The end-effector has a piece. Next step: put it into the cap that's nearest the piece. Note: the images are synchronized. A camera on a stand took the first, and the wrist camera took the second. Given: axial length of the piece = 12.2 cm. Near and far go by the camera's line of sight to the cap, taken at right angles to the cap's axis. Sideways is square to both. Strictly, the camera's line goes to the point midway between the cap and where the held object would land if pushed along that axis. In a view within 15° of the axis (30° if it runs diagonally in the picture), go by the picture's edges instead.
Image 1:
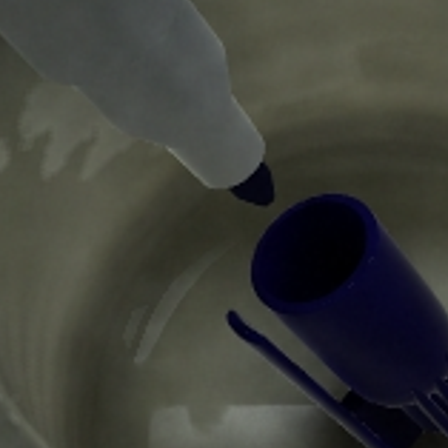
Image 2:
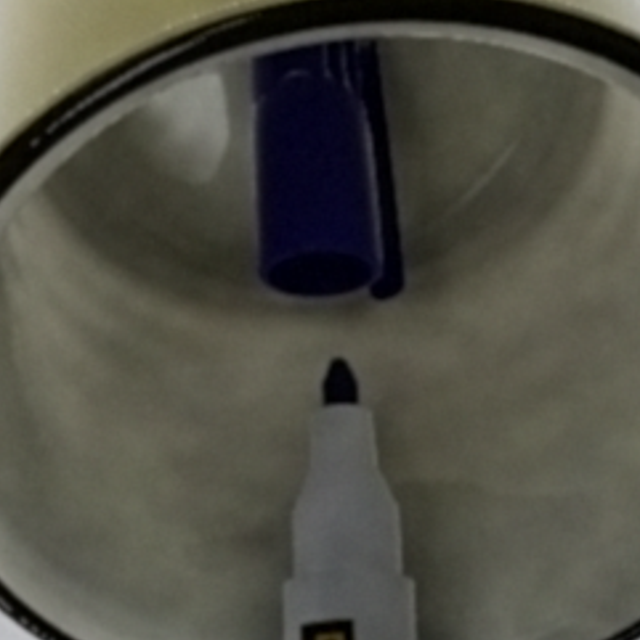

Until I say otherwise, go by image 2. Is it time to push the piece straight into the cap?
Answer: Yes. It's lined up and straight, so slide it straight in.
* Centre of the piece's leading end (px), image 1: [268, 201]
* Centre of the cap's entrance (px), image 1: [312, 251]
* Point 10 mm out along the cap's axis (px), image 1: [267, 201]
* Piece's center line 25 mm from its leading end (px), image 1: [130, 41]
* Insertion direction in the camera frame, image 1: [0.34, 0.52, 0.78]
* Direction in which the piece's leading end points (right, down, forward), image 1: [0.33, 0.53, 0.78]
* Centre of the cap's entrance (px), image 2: [320, 274]
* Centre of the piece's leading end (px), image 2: [338, 357]
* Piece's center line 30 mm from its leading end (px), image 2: [348, 597]
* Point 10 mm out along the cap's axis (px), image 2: [324, 347]
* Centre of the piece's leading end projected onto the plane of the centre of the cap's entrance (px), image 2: [332, 267]
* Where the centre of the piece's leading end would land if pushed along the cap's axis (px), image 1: [323, 262]

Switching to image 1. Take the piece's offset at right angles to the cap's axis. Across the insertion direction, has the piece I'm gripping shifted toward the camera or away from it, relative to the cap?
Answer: It has shifted toward the camera.
